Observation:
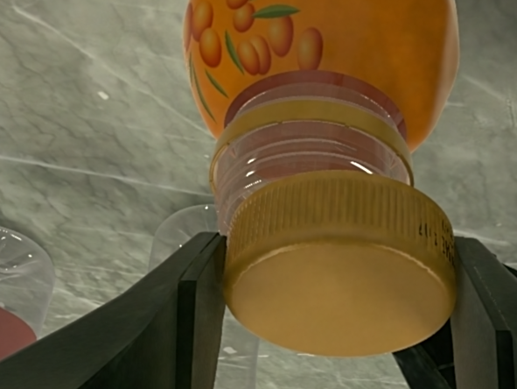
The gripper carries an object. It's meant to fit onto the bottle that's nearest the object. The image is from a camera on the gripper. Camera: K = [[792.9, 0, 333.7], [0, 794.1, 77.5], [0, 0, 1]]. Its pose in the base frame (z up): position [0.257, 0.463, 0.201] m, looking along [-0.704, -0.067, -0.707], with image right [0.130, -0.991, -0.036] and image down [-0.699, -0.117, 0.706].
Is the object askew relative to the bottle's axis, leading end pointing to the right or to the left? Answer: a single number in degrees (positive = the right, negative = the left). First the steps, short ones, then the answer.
Leading end at [341, 240]
10 mm back along its center line: [339, 290]
If it were straight, that would be at [339, 290]
The difference has a component of 0.1 px to the left
At about 5.83 px/mm, that's 0.1 / 5.83 = 0.0 mm
Its tail end leans asin(0.0 / 10) = 0° that way
Answer: 0

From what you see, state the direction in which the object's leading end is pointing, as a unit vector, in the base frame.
[-0.02, 0.00, -1.00]

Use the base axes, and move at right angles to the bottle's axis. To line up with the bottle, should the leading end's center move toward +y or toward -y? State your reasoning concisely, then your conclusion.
Move to the right ≈ -6.1 mm, along [0.09, -1.00, 0.00]
Move further from the camera ≈ 4.1 mm, along [-1.00, -0.09, 0.00]
y: -6.1 × -1.0 + 4.1 × -0.09 = 5.7 mm
Answer: +y

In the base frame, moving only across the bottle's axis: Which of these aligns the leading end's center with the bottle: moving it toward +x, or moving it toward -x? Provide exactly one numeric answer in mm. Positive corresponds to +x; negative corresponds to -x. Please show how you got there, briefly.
Move to the right ≈ -6.1 mm, along [0.09, -1.00, 0.00]
Move further from the camera ≈ 4.1 mm, along [-1.00, -0.09, 0.00]
x: -6.1 × 0.09 + 4.1 × -1.0 = -4.6 mm
Answer: -4.6

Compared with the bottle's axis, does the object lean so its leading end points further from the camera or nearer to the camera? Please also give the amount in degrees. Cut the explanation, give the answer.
further, 1 deg

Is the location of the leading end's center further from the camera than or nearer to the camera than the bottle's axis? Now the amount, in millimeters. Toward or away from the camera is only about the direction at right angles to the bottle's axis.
nearer, 4.1 mm

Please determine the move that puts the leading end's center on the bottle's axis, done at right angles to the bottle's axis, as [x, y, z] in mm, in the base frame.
[-4.7, 5.7, 0.0]

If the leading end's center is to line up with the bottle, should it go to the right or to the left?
left

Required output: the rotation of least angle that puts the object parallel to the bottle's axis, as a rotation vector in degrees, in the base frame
[0, -1, 0]

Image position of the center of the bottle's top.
[308, 230]

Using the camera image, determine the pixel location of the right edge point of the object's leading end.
[452, 246]

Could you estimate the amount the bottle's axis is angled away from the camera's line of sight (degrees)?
56 deg

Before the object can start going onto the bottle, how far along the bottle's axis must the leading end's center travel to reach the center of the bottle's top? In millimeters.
4.5 mm

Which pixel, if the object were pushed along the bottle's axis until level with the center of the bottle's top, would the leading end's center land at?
[341, 219]
